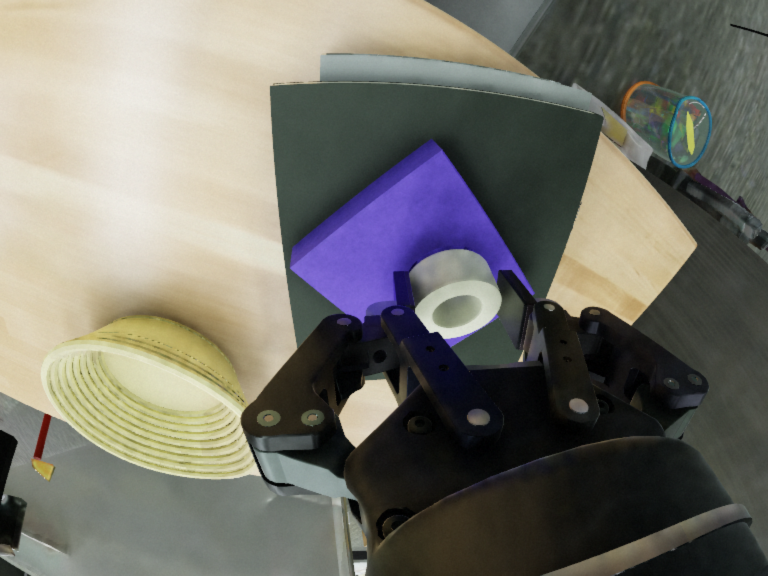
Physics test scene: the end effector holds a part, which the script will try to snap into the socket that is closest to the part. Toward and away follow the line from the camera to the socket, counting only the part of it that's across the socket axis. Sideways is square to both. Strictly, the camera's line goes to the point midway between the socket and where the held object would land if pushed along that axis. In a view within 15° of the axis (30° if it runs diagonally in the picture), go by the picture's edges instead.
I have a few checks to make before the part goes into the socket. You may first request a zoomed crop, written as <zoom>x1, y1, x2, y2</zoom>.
<zoom>350, 190, 520, 360</zoom>
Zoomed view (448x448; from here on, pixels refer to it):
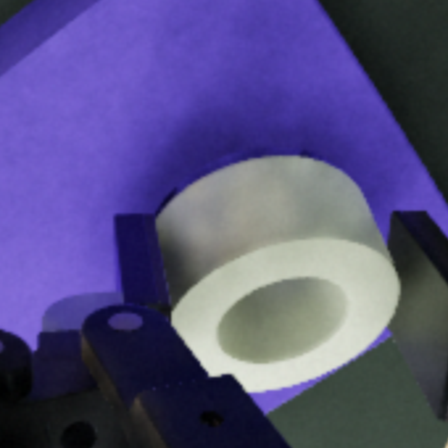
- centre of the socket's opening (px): (255, 244)
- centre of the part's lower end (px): (256, 239)
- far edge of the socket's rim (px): (287, 318)
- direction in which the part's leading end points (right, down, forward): [-0.14, -0.74, 0.65]
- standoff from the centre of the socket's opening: 8.1 mm
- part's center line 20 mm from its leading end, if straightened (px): (286, 310)
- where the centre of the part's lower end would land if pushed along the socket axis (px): (245, 214)

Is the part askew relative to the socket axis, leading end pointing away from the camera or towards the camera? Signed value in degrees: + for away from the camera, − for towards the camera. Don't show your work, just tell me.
-9

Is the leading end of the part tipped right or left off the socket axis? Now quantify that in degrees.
right, 4 degrees

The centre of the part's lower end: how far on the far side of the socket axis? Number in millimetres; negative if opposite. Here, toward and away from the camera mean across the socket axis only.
-8.3
